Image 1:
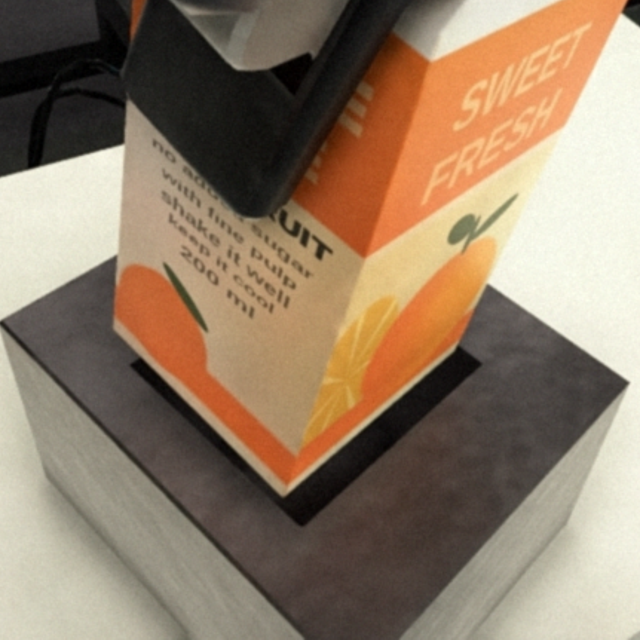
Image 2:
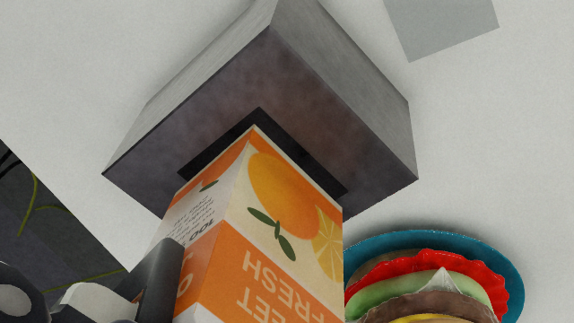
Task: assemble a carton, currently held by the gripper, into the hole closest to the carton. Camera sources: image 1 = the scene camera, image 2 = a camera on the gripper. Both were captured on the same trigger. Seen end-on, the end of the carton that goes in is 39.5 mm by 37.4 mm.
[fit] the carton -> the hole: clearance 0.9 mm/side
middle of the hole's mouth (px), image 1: [310, 364]
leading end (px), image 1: [292, 340]
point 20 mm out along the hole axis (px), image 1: [314, 280]
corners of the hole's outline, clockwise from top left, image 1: [128, 364], [317, 240], [483, 363], [301, 529]
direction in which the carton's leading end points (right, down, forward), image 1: [-0.25, 0.70, 0.67]
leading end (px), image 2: [258, 200]
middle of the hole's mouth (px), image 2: [261, 181]
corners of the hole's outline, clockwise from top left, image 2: [175, 172], [259, 106], [349, 191], [264, 243]
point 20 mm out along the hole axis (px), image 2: [251, 225]
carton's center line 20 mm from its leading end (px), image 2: [248, 239]
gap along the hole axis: 5.7 mm
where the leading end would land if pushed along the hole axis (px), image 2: [260, 189]
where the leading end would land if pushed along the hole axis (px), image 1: [291, 362]
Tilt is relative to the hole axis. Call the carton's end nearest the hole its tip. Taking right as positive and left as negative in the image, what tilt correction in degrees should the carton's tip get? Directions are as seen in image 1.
8.2°
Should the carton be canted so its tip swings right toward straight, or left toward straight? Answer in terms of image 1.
Right
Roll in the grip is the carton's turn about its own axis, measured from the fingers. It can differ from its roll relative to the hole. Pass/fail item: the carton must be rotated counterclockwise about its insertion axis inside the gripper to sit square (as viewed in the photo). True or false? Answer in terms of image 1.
True
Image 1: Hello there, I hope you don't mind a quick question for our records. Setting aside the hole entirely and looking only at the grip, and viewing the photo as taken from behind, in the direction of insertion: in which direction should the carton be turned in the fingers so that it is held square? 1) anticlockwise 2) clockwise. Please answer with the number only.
1
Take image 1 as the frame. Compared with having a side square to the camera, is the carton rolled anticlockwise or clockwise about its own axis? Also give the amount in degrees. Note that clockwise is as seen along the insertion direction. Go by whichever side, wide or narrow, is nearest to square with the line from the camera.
34.3° clockwise
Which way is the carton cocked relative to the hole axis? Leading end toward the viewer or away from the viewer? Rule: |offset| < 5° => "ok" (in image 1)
ok
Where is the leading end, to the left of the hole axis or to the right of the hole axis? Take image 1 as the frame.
left
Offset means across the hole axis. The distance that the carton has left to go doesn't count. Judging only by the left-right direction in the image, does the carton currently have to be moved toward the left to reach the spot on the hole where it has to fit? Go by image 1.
No
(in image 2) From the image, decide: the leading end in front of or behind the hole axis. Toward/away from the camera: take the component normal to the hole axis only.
behind
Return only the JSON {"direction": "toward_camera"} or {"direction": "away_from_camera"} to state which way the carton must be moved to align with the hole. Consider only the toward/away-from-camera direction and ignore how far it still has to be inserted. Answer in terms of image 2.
{"direction": "toward_camera"}
